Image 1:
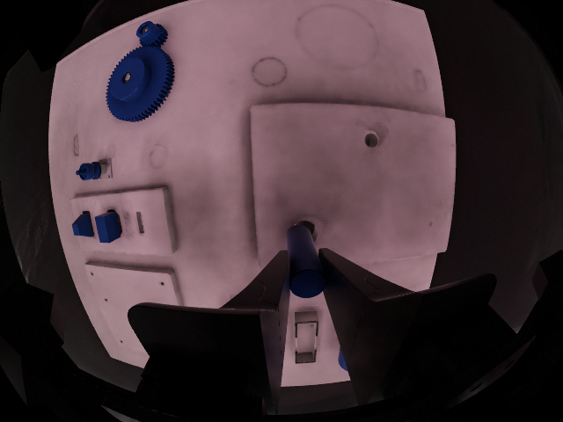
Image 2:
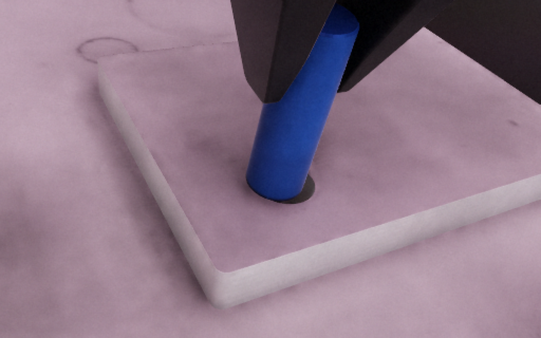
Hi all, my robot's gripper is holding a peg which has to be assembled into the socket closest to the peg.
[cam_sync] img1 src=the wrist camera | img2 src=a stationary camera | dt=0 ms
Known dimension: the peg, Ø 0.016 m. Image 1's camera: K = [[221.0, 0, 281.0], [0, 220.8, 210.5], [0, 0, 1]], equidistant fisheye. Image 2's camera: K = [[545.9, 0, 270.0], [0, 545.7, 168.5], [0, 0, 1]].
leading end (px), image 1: x=298, y=236
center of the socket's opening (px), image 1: x=304, y=233
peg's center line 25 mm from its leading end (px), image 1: x=302, y=256
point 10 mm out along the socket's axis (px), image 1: x=305, y=239
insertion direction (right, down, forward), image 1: [0.00, -0.22, 0.98]
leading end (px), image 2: x=274, y=180
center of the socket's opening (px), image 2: x=284, y=182
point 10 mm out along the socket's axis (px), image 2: x=290, y=154
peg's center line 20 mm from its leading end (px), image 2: x=290, y=124
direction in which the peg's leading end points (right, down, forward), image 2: [-0.20, 0.71, 0.68]
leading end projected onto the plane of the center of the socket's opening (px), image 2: x=272, y=186
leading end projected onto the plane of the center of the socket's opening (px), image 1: x=298, y=234
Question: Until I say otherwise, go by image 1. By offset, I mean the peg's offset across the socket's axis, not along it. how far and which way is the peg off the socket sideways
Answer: 4.0 mm left
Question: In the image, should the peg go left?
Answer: No
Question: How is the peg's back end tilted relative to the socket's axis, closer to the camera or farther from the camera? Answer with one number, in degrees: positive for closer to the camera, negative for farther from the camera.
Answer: -6
